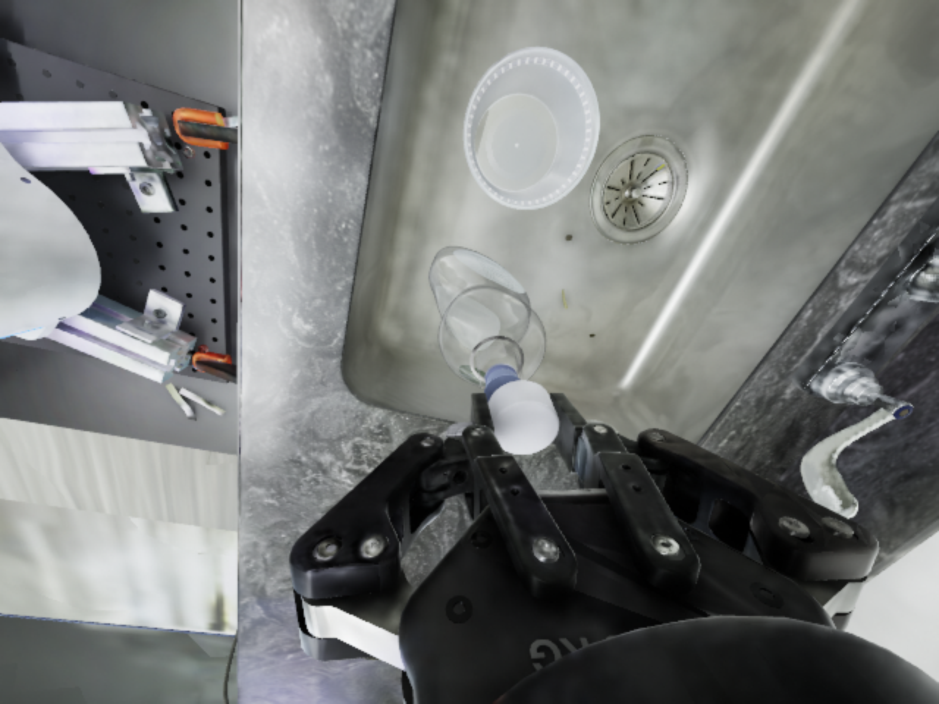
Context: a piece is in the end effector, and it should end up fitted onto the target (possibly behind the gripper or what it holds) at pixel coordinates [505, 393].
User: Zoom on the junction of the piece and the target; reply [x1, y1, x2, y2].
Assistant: [440, 330, 590, 480]
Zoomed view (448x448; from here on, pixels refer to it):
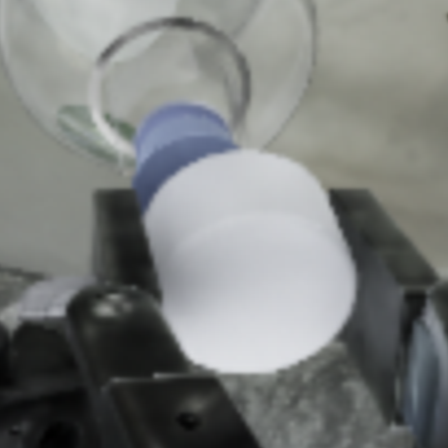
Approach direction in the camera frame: [-0.04, -0.45, 0.89]
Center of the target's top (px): (194, 188)
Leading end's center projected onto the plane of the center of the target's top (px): (234, 224)
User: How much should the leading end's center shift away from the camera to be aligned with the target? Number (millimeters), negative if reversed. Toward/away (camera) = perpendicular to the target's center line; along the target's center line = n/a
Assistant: -9.2
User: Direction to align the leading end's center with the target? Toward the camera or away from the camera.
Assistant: Toward
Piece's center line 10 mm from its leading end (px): (247, 268)
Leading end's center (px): (236, 230)
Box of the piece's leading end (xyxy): [141, 150, 330, 304]
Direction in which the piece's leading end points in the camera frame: [-0.05, -0.46, 0.89]
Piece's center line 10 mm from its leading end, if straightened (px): (247, 268)
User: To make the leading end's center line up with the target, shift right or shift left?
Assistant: Left
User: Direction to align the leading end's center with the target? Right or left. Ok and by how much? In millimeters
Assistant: Left, 4.9 mm
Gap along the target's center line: 1.7 mm
